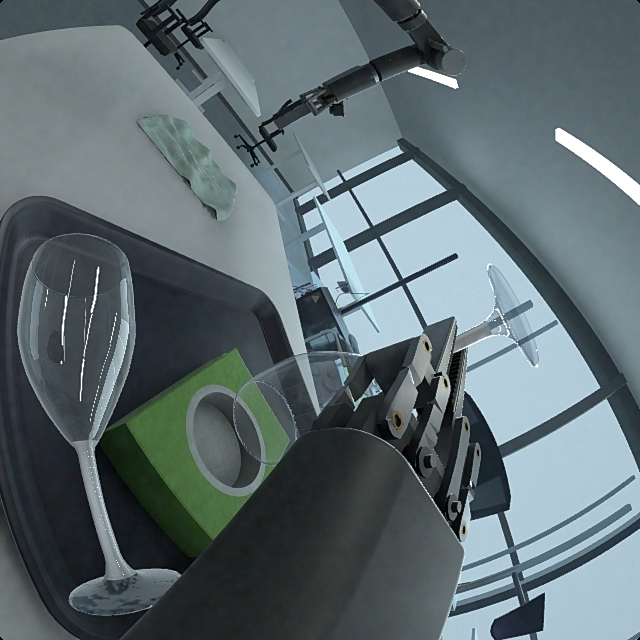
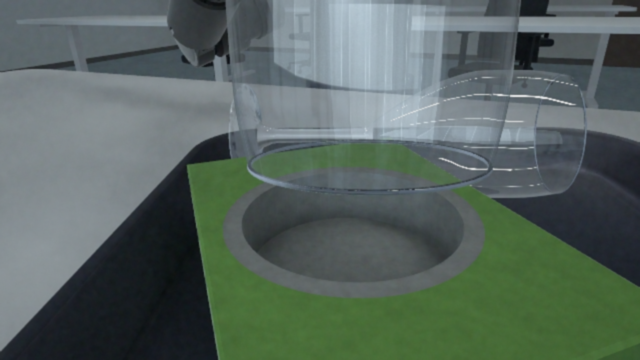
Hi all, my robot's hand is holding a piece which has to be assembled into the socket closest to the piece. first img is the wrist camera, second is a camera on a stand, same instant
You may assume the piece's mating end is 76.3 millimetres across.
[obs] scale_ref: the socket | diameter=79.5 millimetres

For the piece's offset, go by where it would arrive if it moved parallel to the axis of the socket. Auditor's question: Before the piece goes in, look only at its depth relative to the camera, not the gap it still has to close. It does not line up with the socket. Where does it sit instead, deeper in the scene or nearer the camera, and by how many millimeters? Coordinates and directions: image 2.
Nearer the camera, 17 mm
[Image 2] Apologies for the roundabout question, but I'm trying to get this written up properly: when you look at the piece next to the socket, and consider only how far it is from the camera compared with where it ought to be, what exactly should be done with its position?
Move it farther from the camera
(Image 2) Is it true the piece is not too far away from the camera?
Yes
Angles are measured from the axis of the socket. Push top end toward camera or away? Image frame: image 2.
toward
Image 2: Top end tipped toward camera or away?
away
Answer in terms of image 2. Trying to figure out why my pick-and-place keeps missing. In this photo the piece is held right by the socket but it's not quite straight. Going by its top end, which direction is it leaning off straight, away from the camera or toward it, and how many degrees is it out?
Away from the camera, 9°
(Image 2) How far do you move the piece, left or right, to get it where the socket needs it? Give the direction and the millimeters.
5 mm left
